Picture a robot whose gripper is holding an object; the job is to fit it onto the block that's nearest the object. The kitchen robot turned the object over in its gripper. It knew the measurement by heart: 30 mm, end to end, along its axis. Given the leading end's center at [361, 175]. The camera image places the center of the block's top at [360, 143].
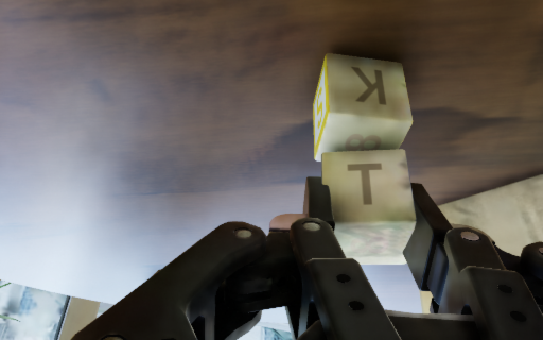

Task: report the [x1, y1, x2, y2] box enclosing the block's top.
[313, 111, 415, 170]
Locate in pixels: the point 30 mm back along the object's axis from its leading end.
[367, 244]
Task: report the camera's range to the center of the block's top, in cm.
17.0 cm
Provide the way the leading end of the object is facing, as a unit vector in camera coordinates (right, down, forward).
[0.05, -0.78, 0.62]
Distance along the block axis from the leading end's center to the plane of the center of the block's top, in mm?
2.7 mm
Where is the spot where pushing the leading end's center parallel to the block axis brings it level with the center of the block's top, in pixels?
[361, 169]
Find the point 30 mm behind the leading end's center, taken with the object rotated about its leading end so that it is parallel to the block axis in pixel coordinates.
[366, 246]
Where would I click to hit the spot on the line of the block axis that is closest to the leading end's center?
[361, 149]
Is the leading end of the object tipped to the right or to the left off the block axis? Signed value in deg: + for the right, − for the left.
0
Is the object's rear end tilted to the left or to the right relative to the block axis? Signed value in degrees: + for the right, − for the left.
0
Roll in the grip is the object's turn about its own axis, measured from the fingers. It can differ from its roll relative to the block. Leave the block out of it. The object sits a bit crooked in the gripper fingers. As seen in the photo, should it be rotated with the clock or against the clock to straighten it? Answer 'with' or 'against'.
with
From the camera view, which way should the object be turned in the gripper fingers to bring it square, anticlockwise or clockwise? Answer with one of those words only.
clockwise
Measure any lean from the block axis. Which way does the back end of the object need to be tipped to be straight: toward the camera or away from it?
The back end needs to be tipped away from the camera.
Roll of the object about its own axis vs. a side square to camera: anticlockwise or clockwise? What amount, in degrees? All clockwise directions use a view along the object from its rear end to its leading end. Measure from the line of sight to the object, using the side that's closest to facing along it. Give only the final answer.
Clockwise, 5°
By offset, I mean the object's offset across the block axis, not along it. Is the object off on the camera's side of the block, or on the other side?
the other side
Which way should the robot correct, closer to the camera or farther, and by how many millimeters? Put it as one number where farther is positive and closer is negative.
-16.2 mm
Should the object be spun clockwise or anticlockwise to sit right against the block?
clockwise
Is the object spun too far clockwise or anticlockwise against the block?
anticlockwise
